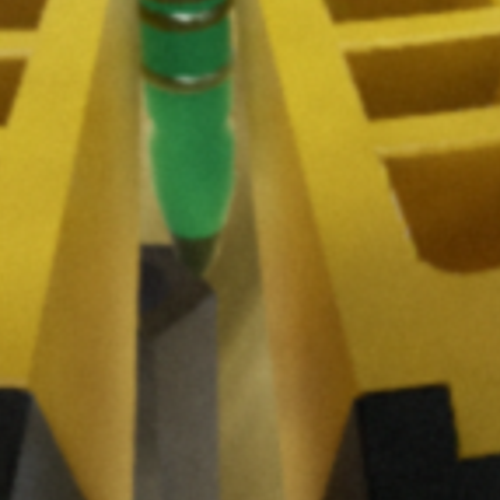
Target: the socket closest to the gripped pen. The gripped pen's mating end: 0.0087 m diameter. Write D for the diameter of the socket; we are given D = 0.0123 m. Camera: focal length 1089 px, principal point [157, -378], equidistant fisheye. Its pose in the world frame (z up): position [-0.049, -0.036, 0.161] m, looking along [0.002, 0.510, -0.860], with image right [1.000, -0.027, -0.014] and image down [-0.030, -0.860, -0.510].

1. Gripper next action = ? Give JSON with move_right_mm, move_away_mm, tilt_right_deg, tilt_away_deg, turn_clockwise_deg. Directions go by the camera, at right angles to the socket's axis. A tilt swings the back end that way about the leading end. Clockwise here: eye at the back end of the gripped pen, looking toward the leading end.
{"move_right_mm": -9.2, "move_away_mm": 2.6, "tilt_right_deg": 2, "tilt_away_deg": 11, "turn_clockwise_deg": 0}

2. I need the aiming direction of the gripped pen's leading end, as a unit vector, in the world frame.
[0.03, -0.73, -0.68]

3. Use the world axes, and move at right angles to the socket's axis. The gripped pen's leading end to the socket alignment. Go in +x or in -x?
-x
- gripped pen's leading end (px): [198, 274]
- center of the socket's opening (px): [115, 286]
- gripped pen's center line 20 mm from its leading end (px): [190, 140]
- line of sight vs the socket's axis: 55°
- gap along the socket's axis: 3.2 mm
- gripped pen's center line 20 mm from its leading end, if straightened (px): [195, 118]
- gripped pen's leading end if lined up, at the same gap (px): [114, 264]
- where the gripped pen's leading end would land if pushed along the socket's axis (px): [198, 296]
